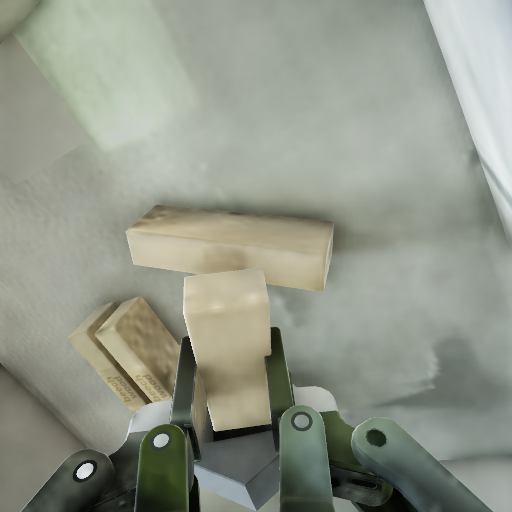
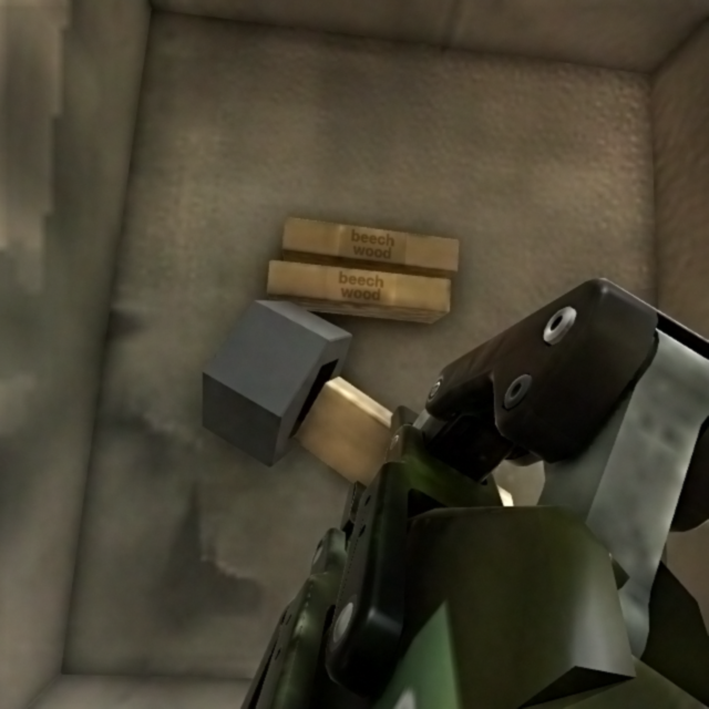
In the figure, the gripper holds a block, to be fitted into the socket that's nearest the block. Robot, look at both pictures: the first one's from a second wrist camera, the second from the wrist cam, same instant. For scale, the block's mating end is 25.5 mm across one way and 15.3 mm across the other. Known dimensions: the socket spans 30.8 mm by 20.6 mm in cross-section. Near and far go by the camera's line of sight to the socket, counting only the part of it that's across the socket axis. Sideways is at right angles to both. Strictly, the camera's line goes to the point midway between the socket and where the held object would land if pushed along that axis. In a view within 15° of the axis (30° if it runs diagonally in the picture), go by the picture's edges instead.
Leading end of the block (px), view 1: (242, 410)
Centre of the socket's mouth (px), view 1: (237, 412)
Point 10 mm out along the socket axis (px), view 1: (233, 401)
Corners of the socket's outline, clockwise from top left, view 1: (202, 397), (269, 384), (277, 429), (203, 443)
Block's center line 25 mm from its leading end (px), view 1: (236, 379)
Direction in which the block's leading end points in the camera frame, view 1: [0.07, 0.74, 0.67]
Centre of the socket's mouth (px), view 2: (314, 397)
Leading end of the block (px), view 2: (316, 406)
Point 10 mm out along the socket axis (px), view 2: (337, 410)
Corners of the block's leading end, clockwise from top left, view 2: (325, 381), (338, 375), (307, 428), (292, 439)
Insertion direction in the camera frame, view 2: [-0.87, -0.46, 0.18]
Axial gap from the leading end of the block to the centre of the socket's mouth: 2.2 mm
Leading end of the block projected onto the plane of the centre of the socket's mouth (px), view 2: (310, 403)
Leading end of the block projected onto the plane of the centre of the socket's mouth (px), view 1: (243, 413)

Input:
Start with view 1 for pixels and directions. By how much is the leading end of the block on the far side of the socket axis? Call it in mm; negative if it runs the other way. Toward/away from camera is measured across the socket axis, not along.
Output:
-1.2

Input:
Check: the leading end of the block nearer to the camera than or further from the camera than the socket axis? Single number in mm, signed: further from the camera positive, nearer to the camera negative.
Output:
-1.2

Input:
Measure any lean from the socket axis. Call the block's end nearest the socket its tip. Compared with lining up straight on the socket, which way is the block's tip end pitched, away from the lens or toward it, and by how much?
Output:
Away from the lens, 2°

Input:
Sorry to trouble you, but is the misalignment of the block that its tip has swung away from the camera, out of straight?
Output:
Yes
